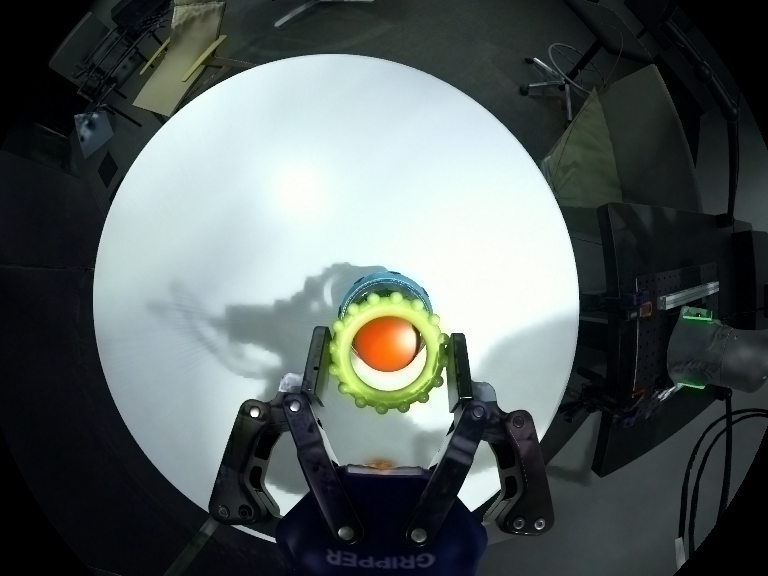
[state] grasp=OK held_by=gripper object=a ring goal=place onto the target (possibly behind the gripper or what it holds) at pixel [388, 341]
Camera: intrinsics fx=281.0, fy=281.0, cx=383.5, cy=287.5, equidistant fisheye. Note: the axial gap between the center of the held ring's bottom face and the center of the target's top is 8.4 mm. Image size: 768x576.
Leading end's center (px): [388, 352]
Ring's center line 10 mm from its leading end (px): [388, 355]
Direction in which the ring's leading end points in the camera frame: [0.00, 0.08, 1.00]
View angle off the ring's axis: 8.4°
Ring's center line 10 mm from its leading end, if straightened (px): [388, 356]
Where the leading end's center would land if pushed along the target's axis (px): [388, 349]
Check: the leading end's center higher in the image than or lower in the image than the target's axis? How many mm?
5 mm lower
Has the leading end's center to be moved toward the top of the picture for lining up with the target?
Yes
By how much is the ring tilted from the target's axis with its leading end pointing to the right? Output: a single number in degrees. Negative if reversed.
-0.3
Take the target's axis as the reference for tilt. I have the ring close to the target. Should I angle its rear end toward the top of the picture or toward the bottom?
Bottom
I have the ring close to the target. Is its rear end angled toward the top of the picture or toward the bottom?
Top
